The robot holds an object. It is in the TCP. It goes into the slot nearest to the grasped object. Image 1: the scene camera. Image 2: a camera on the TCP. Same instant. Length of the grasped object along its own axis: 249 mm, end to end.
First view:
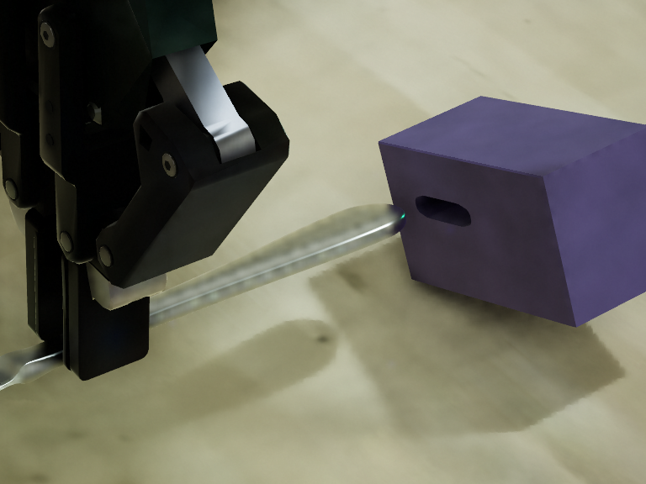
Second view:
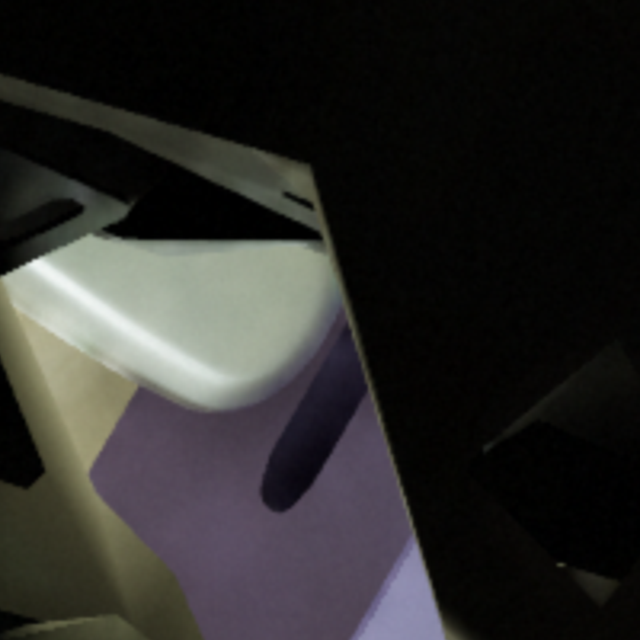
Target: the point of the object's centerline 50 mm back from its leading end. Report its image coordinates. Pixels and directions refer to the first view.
(246, 273)

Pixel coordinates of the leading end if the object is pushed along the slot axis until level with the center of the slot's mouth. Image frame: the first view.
(426, 196)

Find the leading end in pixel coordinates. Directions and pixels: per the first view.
(396, 210)

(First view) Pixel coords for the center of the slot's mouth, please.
(442, 211)

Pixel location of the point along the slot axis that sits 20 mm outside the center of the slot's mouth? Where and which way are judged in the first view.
(385, 238)

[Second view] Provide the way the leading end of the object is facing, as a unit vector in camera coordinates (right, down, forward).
[0.70, 0.41, 0.58]

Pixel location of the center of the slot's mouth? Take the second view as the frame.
(331, 399)

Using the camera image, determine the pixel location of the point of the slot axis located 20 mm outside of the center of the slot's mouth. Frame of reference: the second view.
(204, 337)

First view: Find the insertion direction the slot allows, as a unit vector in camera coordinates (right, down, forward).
[0.81, -0.37, 0.46]

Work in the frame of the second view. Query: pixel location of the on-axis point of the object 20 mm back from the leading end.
(190, 261)

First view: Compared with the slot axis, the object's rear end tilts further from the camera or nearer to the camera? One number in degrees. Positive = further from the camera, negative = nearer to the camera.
-1

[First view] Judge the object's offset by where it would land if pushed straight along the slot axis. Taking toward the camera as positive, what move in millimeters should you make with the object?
5 mm

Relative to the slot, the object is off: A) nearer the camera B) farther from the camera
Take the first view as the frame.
B

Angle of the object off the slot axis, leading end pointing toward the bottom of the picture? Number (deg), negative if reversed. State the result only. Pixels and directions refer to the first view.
2

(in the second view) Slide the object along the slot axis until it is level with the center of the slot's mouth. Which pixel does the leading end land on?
(384, 359)

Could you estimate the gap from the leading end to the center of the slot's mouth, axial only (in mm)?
10 mm

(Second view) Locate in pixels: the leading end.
(320, 326)
